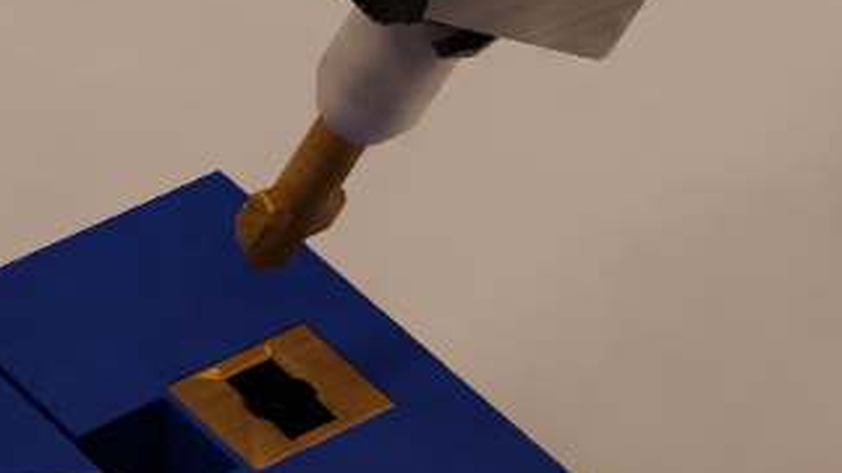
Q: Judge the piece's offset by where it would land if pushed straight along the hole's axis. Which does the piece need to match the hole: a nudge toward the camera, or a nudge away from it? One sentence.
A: It needs a nudge toward the camera.
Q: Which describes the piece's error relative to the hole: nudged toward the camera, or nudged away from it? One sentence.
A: It's nudged away from the camera.
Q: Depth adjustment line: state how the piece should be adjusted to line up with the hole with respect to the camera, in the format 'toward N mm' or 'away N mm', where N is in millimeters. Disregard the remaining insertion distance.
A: toward 5.3 mm
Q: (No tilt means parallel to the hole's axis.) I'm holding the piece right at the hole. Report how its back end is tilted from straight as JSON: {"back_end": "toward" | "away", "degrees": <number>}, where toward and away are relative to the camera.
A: {"back_end": "toward", "degrees": 12}
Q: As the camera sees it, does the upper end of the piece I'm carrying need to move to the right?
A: No
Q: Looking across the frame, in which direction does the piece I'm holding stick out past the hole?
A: To the left.
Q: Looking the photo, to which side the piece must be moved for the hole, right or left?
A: Right
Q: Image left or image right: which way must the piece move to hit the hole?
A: Image right
